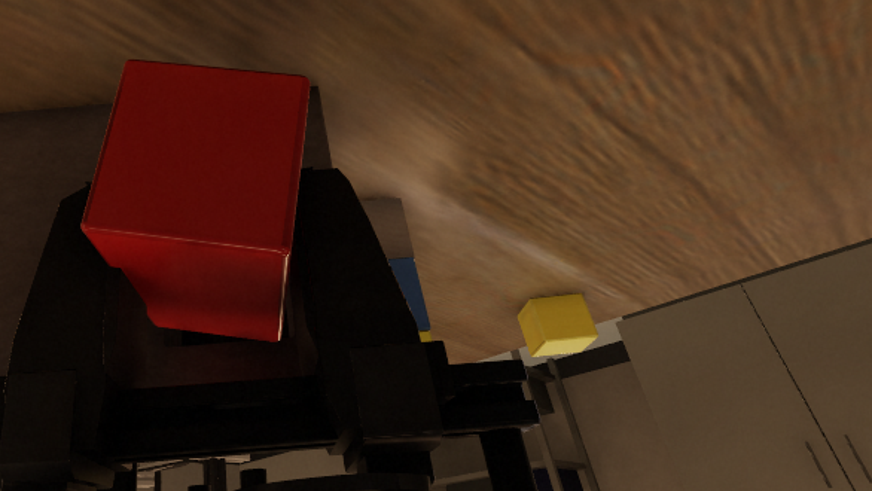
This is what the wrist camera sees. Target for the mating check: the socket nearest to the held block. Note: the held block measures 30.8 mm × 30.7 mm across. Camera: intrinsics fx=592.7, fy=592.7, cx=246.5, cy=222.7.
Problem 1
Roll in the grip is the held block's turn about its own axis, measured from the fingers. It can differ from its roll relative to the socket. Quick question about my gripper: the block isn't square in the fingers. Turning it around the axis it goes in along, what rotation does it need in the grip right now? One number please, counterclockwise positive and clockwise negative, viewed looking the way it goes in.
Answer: 12°
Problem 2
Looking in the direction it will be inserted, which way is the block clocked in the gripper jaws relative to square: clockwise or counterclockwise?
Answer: Clockwise
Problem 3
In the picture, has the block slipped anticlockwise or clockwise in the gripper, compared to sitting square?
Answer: clockwise
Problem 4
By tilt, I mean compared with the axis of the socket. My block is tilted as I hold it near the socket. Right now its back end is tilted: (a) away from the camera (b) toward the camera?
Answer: b
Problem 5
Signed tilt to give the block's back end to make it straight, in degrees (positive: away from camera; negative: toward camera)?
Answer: +8°
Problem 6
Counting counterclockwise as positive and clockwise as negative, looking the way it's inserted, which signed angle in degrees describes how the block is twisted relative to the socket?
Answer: -12°
